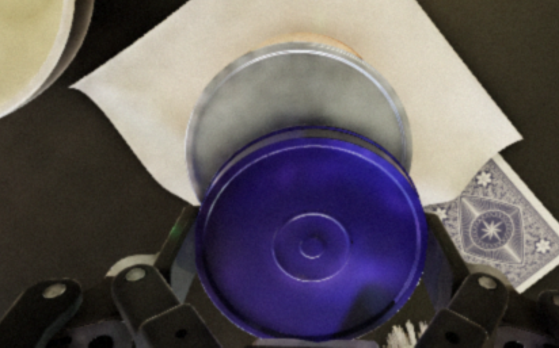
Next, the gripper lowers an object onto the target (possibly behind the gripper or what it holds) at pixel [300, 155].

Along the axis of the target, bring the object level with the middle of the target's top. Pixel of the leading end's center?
(312,228)

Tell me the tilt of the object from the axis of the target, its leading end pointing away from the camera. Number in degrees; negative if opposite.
0

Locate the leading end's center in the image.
(312,230)

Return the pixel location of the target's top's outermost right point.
(414,155)

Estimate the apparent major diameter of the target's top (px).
231 px

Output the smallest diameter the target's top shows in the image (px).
216 px

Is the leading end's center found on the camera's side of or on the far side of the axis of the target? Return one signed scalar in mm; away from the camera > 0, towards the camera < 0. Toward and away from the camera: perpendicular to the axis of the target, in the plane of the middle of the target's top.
30.7

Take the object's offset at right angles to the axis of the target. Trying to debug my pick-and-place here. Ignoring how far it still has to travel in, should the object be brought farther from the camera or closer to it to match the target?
Closer

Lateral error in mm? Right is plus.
4.8 mm

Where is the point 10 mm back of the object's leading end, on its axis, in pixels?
(312,245)

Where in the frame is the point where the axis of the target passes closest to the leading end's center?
(299,156)

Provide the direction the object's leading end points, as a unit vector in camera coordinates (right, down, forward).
[-0.04, -0.20, 0.98]

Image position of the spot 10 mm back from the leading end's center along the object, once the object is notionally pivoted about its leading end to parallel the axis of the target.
(312,245)
